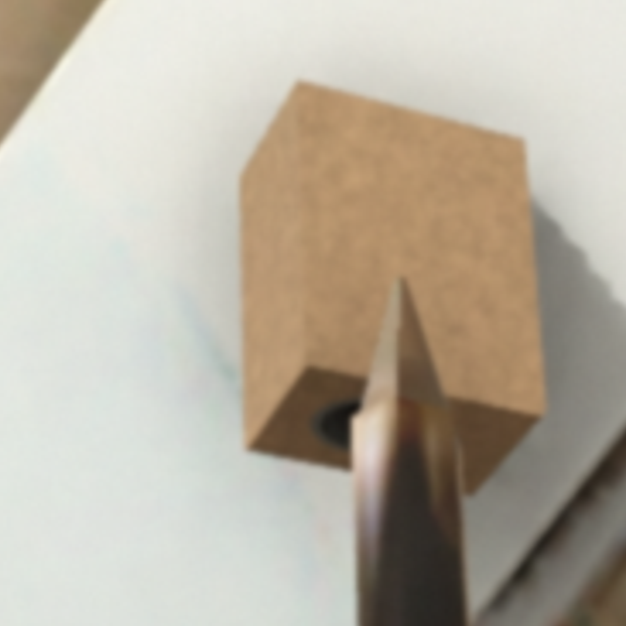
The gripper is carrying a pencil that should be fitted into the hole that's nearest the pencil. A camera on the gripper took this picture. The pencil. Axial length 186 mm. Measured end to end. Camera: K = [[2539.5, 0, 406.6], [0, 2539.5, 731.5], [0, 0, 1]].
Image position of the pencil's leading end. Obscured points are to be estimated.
(400, 279)
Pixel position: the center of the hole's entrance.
(364, 426)
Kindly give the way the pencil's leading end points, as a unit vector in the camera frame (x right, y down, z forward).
[-0.03, -0.81, 0.59]
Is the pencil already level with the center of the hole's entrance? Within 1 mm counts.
Yes
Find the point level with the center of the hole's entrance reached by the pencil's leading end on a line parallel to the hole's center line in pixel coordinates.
(400, 275)
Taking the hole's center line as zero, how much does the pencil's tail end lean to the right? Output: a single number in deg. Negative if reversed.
-1
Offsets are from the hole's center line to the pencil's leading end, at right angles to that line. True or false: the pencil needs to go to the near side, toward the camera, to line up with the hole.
False
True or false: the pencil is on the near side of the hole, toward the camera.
True
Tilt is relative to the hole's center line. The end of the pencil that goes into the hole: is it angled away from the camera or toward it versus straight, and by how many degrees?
Away from the camera, 10°
